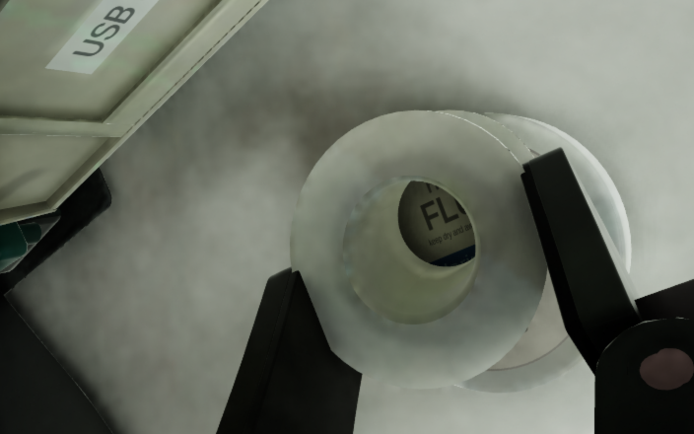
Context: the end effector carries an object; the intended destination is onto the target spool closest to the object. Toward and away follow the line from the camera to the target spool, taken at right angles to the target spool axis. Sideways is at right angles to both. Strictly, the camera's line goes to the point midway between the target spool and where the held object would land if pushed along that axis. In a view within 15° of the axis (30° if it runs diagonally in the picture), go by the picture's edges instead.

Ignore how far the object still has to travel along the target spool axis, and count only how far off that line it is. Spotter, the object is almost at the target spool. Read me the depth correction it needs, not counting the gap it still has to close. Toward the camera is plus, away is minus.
+0.9 mm

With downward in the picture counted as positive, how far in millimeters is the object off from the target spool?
-9.9 mm

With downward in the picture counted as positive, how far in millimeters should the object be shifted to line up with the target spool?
+9.9 mm

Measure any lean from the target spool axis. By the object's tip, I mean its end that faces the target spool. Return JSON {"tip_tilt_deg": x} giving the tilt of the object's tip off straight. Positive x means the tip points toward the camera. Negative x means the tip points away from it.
{"tip_tilt_deg": -5.9}

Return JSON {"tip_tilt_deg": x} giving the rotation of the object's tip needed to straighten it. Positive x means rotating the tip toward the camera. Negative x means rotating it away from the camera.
{"tip_tilt_deg": 5.9}

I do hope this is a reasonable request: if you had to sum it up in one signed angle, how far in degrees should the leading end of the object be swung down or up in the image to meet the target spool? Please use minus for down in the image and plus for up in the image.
-3.8°

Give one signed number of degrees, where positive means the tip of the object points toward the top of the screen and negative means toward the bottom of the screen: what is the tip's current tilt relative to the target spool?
3.8

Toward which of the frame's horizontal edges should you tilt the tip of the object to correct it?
Toward the bottom edge
